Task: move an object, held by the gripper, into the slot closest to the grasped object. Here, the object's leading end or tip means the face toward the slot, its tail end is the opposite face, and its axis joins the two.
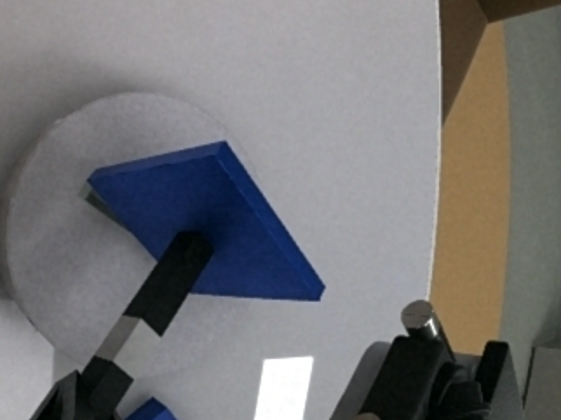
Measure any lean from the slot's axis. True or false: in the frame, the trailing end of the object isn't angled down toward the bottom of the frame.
True
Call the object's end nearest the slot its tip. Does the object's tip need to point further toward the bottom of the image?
No
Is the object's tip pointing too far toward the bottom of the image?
Yes
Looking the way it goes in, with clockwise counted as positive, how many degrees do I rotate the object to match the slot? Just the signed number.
-11.0
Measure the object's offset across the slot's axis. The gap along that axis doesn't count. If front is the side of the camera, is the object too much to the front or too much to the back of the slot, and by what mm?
Too much to the front, 9 mm.
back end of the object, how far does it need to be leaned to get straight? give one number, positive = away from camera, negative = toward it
-11.9°
